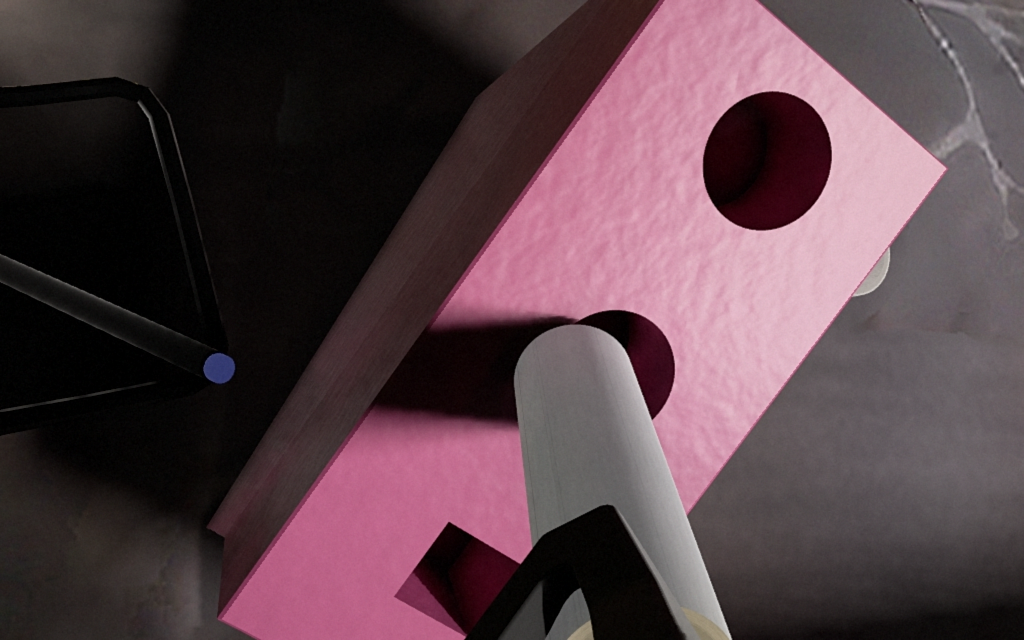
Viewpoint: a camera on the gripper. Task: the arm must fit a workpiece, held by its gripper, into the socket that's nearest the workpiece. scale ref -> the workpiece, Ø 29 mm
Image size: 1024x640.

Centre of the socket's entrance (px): [610, 375]
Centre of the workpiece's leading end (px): [573, 379]
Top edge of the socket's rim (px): [612, 309]
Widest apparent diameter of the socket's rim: 136 px
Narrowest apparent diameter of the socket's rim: 124 px
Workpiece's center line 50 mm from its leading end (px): [597, 482]
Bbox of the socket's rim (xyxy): [544, 310, 675, 439]
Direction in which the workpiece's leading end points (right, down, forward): [-0.04, -0.36, 0.93]
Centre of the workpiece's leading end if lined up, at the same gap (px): [615, 380]
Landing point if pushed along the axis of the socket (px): [569, 374]
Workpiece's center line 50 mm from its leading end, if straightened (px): [638, 454]
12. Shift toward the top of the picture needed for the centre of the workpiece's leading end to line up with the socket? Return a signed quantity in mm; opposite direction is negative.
-1.0
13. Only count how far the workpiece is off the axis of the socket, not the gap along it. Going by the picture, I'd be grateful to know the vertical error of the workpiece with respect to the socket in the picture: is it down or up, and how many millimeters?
Up, 1.0 mm
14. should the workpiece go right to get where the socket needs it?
yes
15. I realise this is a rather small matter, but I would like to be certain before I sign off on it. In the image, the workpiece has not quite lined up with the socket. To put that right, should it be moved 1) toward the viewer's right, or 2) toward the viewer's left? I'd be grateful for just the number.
1
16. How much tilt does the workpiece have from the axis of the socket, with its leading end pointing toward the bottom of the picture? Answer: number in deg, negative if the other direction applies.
-7
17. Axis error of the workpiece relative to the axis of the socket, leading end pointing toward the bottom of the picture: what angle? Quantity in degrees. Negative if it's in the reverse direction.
-7
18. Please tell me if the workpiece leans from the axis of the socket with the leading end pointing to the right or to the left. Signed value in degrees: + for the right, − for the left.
9
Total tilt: 12°
